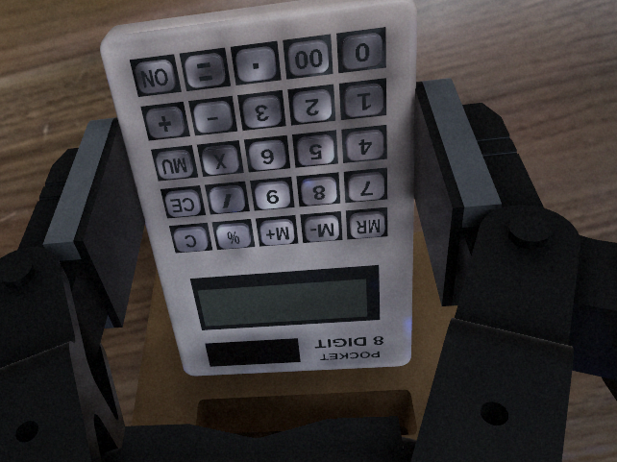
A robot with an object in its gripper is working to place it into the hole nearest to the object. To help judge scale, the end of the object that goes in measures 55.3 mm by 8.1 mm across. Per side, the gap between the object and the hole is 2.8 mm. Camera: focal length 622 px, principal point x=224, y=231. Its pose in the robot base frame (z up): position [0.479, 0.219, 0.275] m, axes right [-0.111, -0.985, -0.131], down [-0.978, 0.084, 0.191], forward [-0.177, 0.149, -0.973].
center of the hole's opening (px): x=302, y=416
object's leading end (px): x=294, y=361
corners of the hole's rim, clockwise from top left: x=198, y=399, x=410, y=389, x=418, y=434, x=194, y=443
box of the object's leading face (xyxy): [186, 344, 410, 378]
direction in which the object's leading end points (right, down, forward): [0.15, 0.82, 0.55]
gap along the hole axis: 28 mm
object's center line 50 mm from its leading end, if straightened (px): x=272, y=217
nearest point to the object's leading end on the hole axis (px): x=293, y=360
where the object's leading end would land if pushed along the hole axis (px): x=303, y=417

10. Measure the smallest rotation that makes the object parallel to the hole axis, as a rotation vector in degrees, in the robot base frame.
[0, -11, 0]

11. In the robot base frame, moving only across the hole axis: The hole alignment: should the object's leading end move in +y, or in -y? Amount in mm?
0 mm

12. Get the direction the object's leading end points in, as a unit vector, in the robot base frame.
[-0.92, 0.00, -0.40]

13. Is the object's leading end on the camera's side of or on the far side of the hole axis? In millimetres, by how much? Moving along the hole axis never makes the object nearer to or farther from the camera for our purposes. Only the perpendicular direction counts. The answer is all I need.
0 mm

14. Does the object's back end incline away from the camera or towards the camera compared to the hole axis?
away

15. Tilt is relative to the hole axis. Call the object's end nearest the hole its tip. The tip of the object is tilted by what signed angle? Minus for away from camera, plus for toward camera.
+11°
